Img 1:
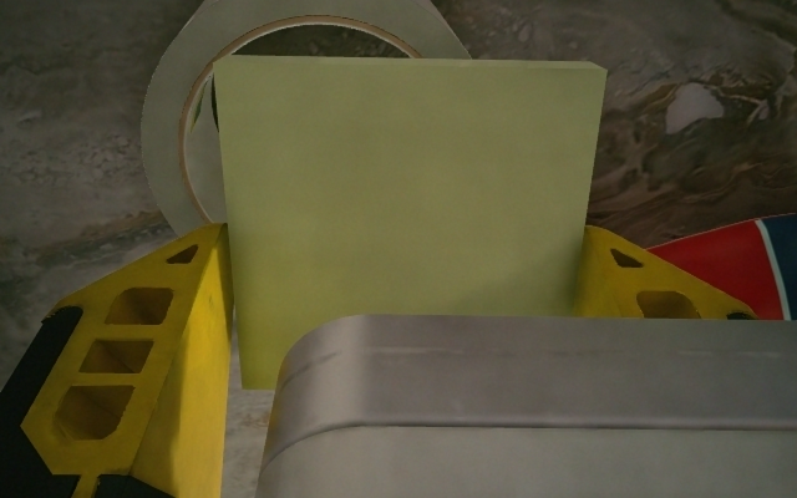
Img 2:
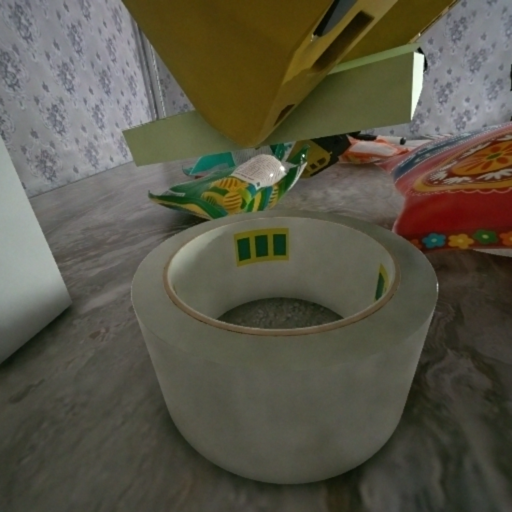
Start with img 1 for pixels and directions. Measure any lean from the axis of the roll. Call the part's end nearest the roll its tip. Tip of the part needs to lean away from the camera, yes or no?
No
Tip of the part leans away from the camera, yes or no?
Yes
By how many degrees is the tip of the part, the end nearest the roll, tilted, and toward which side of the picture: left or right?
4° to the right
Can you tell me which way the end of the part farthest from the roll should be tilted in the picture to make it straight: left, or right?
Right
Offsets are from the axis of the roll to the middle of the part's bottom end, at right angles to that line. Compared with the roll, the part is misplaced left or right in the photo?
Right
